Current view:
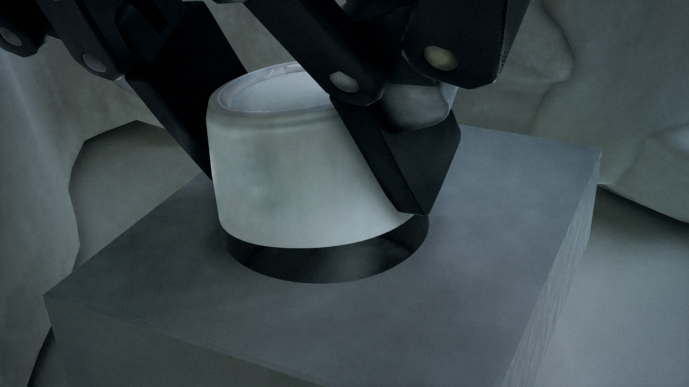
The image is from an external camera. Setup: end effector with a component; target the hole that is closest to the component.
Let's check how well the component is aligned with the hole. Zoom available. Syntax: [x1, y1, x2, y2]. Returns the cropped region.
[170, 0, 530, 360]
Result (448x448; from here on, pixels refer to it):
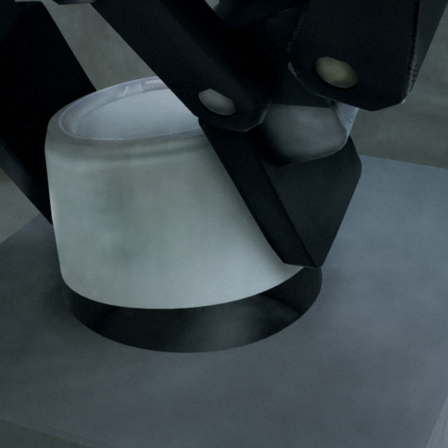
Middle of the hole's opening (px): (192,275)
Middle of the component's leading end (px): (189,252)
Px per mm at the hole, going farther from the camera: 3.0
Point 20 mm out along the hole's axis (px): (187,174)
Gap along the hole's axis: 4 mm
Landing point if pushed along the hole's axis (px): (190,273)

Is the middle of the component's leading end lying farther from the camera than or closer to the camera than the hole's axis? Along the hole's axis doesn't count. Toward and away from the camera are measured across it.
Farther

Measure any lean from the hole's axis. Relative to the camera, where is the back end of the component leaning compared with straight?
Away from the camera

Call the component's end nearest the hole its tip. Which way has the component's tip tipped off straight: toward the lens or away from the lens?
Toward the lens, by 6.7°.

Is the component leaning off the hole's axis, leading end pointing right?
Yes
